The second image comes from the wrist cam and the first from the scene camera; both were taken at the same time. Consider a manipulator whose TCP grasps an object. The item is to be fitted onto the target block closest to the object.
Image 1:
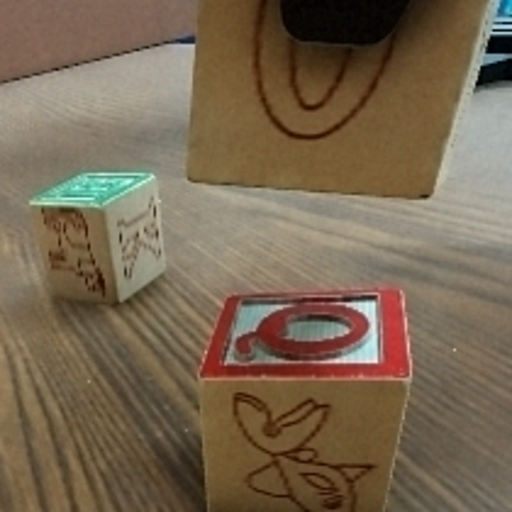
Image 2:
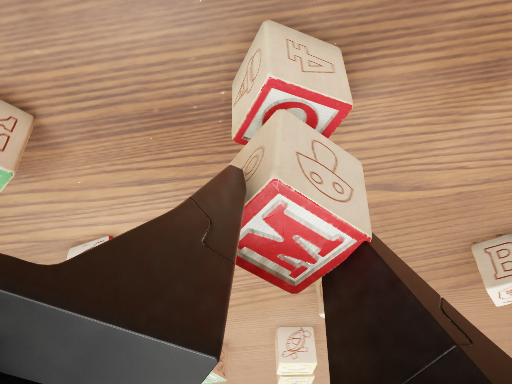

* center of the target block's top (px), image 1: (305, 328)
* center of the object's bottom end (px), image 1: (322, 182)
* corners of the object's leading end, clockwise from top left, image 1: (180, 182), (250, 170), (445, 183), (430, 201)
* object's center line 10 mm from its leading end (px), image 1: (340, 92)
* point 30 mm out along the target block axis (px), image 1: (319, 99)
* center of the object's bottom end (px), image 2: (289, 168)
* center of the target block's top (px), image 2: (290, 124)
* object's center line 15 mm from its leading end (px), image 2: (287, 202)
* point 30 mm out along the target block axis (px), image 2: (298, 199)
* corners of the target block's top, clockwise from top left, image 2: (268, 74), (356, 105), (308, 164), (229, 142)
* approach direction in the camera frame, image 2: [-0.02, -0.80, 0.61]
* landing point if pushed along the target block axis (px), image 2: (285, 120)
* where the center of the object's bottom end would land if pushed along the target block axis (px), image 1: (312, 321)
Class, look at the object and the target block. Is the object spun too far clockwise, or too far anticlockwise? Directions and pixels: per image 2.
clockwise
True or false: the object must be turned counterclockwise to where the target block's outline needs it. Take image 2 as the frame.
True
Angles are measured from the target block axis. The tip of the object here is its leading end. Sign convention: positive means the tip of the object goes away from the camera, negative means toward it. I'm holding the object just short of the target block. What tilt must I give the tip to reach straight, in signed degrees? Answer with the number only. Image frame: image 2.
-12
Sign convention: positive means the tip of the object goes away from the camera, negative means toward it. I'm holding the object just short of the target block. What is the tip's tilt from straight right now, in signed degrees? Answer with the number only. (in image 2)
12
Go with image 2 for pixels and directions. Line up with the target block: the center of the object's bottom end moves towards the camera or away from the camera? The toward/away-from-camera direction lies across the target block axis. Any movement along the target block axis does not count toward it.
away
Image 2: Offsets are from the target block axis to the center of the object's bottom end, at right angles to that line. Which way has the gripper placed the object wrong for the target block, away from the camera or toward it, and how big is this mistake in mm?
Toward the camera, 2.1 mm.
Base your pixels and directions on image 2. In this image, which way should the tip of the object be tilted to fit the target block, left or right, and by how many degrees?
Left, 5 degrees
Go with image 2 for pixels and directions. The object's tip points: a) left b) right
b
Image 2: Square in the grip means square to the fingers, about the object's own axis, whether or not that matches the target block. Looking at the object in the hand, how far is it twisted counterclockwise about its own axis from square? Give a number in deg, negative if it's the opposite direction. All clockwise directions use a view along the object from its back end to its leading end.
-10
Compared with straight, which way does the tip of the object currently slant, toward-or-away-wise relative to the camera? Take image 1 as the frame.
Toward the camera
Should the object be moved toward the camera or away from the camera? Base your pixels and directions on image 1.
toward the camera
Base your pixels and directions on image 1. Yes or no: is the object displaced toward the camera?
No
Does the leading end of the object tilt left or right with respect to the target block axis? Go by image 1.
left
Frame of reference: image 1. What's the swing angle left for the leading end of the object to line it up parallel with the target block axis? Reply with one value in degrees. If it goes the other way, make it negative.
-8
